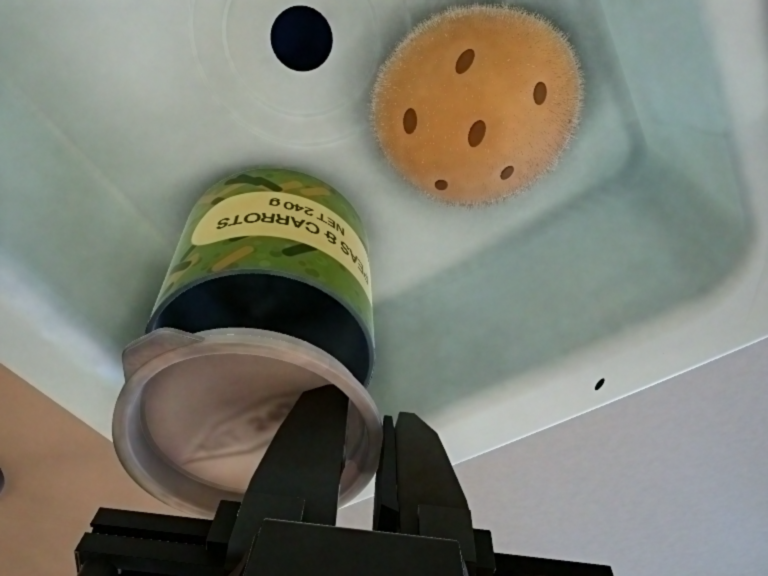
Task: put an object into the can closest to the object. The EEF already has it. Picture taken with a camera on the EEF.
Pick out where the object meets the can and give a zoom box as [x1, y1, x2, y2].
[80, 110, 510, 540]
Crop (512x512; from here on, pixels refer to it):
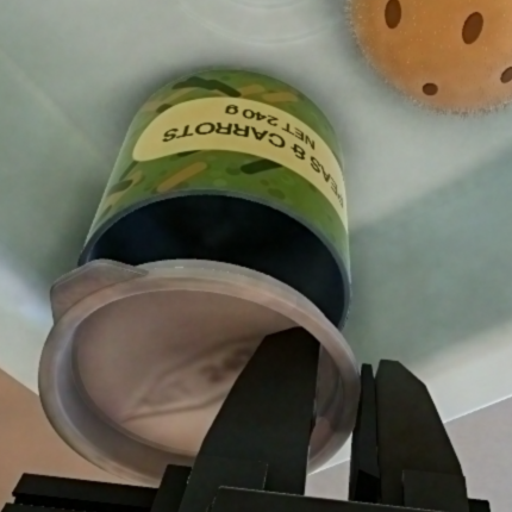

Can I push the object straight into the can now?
Yes. It's lined up and straight, so slide it straight in.

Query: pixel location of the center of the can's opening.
(216, 299)

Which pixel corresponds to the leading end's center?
(208, 365)

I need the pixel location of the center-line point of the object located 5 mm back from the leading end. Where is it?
(204, 383)

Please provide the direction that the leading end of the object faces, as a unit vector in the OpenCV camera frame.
[-0.04, -0.58, 0.82]

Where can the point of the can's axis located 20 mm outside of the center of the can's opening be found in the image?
(206, 364)

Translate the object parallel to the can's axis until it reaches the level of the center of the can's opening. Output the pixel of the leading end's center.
(217, 298)

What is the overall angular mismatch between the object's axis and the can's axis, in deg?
2
